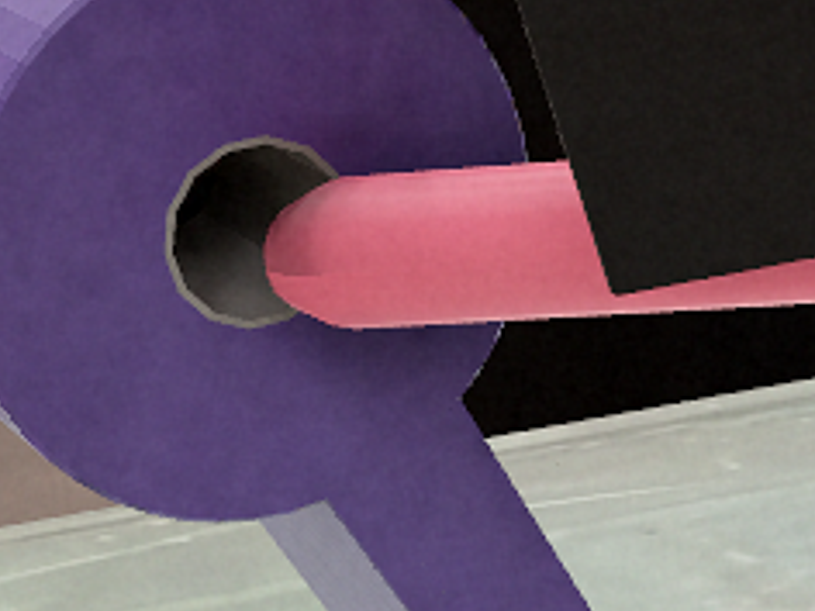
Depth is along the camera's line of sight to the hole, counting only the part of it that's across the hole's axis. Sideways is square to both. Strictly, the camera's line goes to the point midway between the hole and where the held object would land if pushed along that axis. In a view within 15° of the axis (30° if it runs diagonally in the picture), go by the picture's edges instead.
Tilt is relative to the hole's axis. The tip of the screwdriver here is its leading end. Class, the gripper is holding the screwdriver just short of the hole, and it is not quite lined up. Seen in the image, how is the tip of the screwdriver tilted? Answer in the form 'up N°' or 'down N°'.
down 22°
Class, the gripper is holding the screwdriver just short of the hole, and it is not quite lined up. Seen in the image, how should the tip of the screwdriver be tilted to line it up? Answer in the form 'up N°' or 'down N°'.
up 22°
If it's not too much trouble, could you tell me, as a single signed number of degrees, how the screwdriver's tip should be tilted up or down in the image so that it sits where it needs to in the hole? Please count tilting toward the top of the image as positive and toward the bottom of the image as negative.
+22°
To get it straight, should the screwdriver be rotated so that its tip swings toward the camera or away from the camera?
Away from the camera
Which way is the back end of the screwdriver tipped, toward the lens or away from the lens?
Away from the lens
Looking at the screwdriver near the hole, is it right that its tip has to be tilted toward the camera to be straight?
No
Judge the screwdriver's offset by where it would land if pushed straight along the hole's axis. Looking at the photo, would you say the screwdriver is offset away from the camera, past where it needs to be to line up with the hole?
Yes
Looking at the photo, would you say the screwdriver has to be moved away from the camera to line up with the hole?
No
